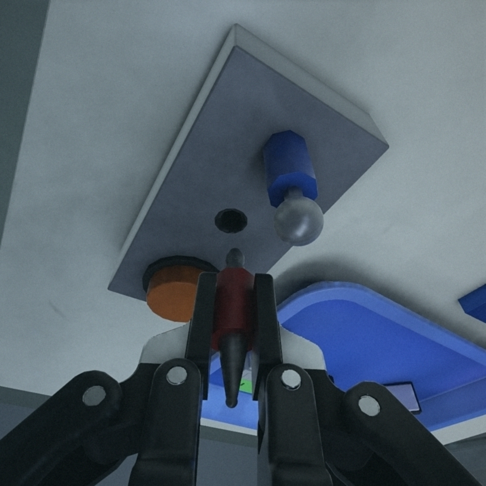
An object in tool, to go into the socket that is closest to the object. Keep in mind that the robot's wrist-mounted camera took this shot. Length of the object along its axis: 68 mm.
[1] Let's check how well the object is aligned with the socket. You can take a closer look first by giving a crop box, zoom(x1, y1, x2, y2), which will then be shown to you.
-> zoom(140, 180, 290, 330)
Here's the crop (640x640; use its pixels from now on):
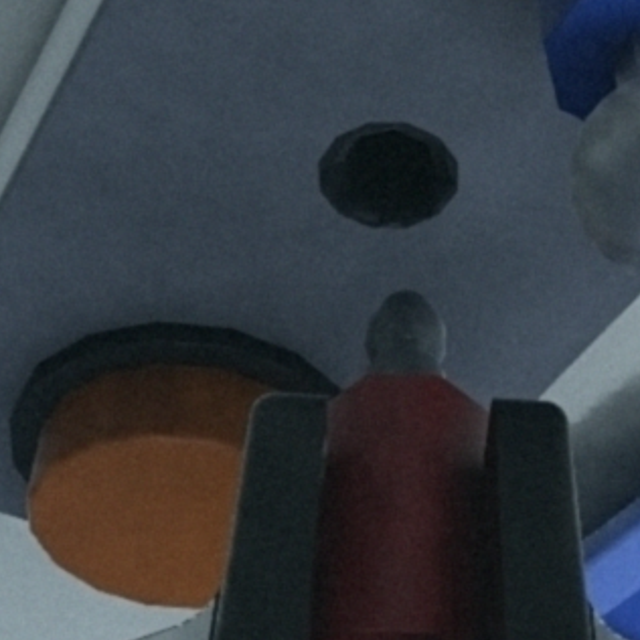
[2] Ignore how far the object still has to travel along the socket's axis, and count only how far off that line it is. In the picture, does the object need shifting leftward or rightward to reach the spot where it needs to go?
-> It needs shifting leftward.
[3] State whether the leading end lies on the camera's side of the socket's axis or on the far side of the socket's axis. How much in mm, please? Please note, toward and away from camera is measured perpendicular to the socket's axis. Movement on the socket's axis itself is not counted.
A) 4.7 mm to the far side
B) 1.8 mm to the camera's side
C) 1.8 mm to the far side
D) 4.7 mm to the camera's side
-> A
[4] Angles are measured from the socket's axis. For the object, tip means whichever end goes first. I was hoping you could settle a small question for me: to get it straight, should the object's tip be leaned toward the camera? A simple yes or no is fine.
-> Yes
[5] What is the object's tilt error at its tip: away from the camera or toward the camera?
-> The tip is off by 4.6° away from the camera.
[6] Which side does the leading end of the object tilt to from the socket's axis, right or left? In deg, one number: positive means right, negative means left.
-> 0.7
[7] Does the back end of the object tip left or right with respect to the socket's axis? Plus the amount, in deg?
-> Left, 0.7°
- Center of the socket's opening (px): (388, 176)
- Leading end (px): (406, 307)
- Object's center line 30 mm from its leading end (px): (400, 534)
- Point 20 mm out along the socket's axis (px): (385, 310)
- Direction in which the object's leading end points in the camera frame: [0.00, -0.64, 0.77]
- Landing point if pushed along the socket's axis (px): (407, 209)
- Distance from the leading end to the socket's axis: 5.1 mm
